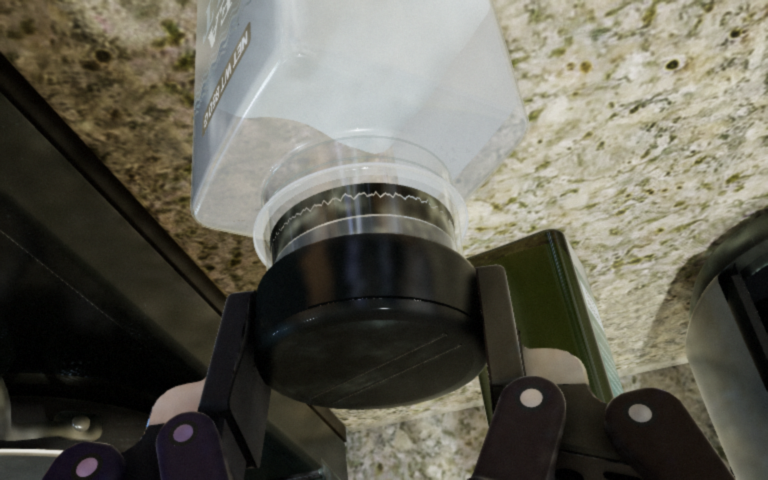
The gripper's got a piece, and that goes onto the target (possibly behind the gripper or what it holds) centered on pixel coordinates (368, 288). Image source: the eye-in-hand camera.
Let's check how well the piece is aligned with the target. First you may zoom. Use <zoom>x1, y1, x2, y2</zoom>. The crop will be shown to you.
<zoom>250, 130, 600, 480</zoom>
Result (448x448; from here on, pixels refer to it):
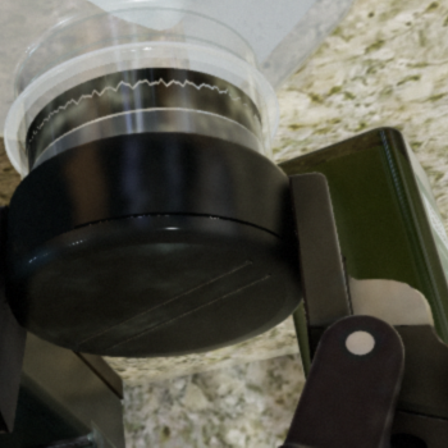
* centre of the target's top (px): (151, 202)
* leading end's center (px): (152, 211)
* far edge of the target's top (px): (158, 260)
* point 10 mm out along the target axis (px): (157, 248)
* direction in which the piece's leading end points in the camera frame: [-0.06, -0.83, 0.56]
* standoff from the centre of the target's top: 2 mm
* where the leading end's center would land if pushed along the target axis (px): (151, 203)
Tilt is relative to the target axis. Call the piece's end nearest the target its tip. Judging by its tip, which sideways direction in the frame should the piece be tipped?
Left
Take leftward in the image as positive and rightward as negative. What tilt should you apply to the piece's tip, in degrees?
3°
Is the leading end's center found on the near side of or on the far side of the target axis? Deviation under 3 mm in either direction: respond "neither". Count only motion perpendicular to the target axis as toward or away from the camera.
neither
